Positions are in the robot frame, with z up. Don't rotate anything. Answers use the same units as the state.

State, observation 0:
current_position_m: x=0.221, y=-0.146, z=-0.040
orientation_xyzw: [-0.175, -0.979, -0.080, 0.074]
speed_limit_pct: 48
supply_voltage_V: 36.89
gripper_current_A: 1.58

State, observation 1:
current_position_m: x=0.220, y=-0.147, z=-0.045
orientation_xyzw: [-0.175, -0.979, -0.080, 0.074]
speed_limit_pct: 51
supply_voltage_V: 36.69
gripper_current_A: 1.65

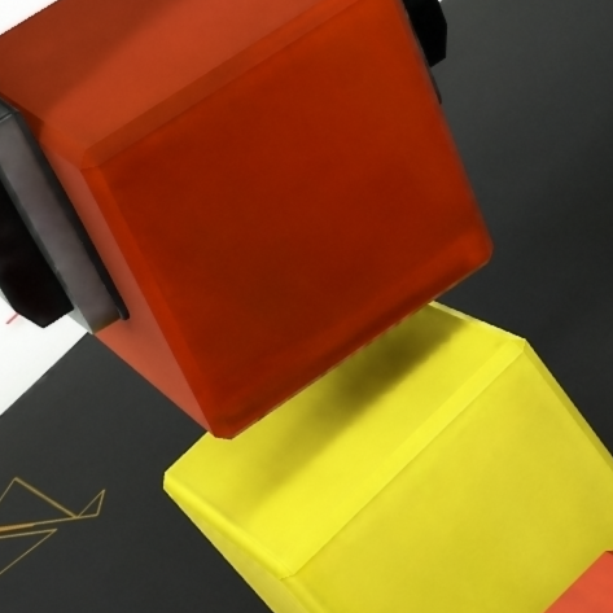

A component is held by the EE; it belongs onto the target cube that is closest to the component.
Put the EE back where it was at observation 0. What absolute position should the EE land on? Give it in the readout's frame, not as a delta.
x=0.221, y=-0.146, z=-0.040

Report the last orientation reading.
[-0.175, -0.979, -0.080, 0.074]
